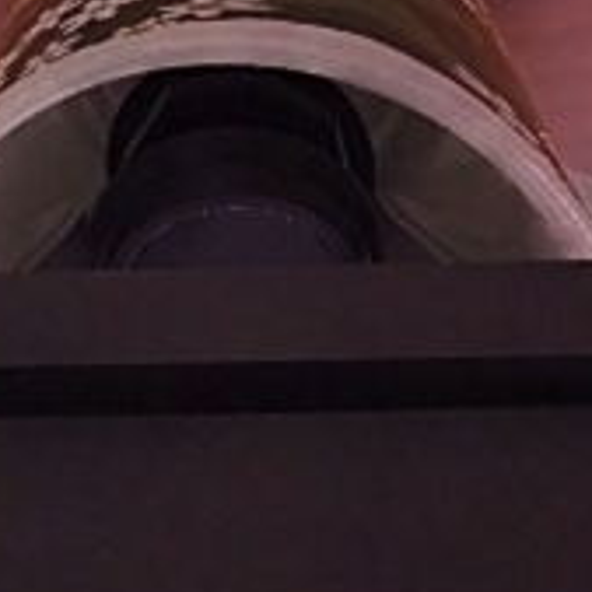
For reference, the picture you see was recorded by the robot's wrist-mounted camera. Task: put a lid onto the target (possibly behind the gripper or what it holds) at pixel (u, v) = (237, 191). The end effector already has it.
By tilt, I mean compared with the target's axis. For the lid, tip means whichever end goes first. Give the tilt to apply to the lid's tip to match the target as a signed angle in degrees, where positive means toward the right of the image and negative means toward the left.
+5°
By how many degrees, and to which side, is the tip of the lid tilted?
5° to the left
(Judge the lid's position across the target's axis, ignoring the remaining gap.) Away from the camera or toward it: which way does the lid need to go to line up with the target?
toward
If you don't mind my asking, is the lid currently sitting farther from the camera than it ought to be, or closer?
farther
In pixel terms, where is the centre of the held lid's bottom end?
x=233, y=249
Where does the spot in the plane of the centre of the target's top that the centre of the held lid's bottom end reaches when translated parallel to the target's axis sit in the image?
x=235, y=198
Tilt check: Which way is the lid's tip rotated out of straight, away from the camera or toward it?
The tip is rotated 9° toward the camera.
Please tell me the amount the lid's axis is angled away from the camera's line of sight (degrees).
47
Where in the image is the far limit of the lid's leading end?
x=225, y=364
